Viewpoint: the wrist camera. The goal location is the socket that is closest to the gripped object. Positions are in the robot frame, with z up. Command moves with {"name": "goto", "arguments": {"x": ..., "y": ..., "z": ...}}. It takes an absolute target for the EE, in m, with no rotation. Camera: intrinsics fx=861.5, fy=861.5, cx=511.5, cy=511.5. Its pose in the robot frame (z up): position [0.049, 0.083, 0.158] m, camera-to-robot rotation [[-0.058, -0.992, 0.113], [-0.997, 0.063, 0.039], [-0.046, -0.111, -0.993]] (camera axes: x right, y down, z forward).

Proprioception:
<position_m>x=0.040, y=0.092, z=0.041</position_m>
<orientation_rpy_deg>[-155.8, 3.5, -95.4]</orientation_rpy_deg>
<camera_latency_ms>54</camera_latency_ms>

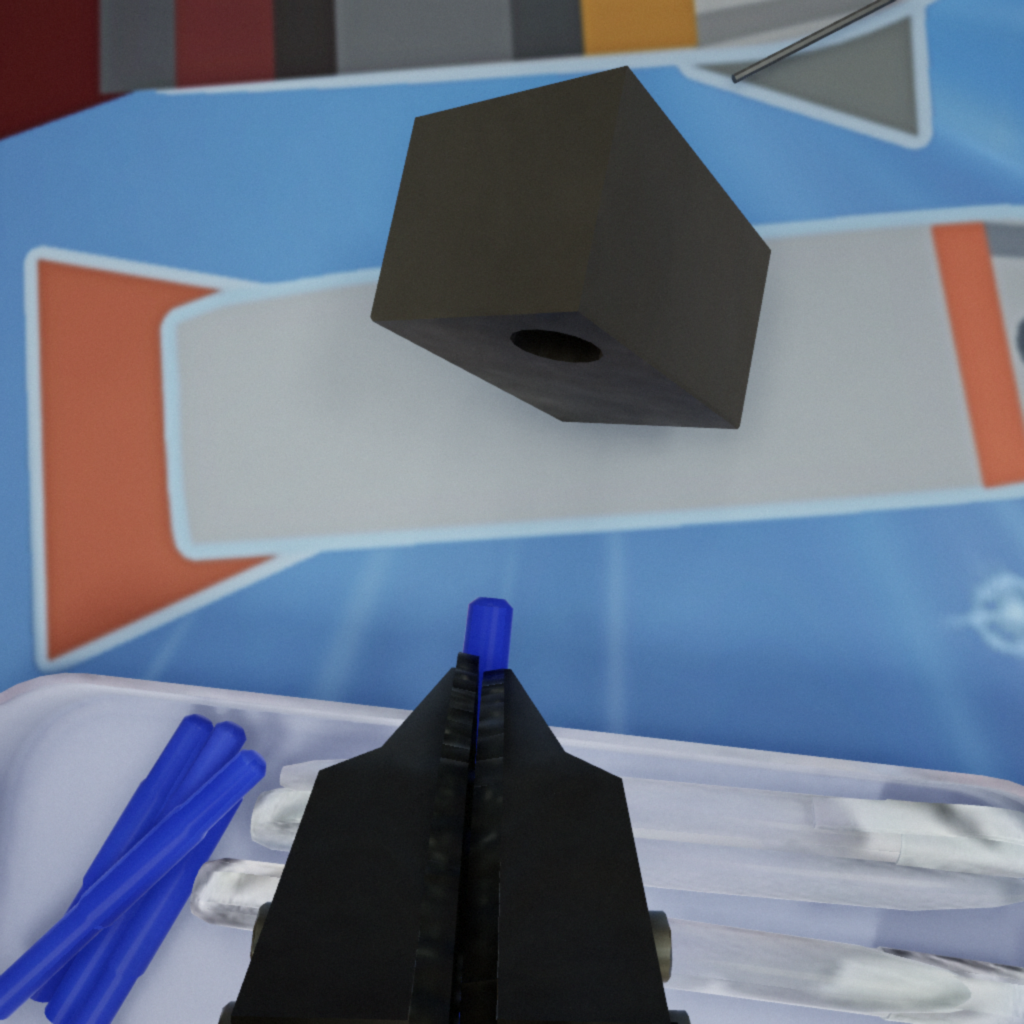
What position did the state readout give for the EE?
x=0.040, y=0.092, z=0.041
